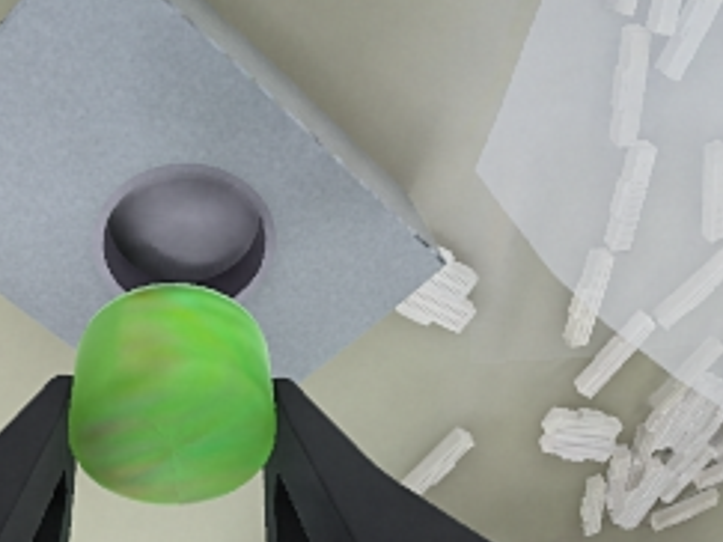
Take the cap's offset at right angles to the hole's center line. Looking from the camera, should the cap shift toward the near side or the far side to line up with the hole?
Near side
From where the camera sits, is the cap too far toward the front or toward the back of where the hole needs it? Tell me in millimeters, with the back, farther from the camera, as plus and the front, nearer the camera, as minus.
+2 mm
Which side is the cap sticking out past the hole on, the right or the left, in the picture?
left
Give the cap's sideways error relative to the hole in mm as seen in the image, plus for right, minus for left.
-2 mm
